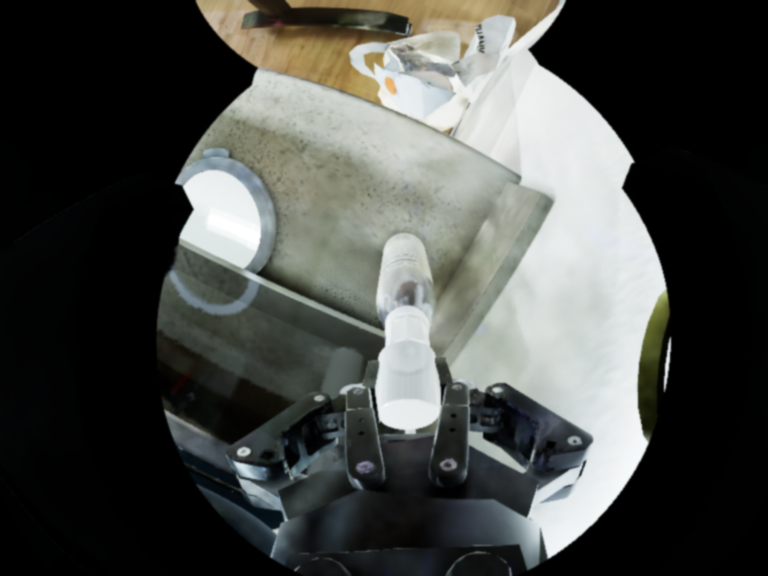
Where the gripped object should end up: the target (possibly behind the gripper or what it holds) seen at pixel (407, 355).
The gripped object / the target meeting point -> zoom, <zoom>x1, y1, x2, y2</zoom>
<zoom>330, 300, 470, 440</zoom>
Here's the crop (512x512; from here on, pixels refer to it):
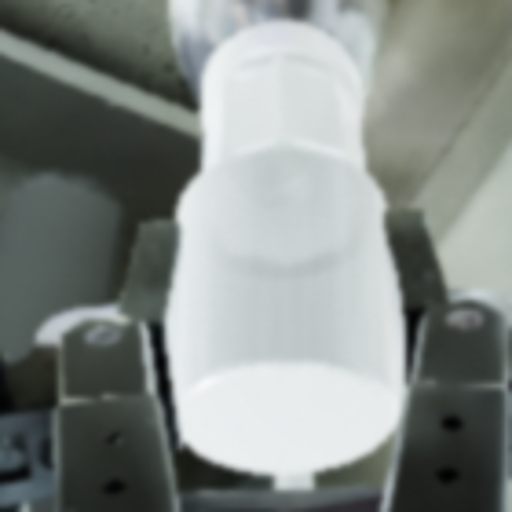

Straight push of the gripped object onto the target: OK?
No. Swing the gripped object's back end 10 degrees closer to the camera, pivoting on its leading end. Then slide it straight on.
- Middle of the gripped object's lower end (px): [281, 219]
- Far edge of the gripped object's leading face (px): [283, 283]
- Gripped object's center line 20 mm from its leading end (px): [284, 312]
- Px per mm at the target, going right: 5.7
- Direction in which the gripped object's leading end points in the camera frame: [0.03, -0.57, 0.82]
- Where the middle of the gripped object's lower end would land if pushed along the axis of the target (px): [281, 196]
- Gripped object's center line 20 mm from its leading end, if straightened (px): [283, 298]
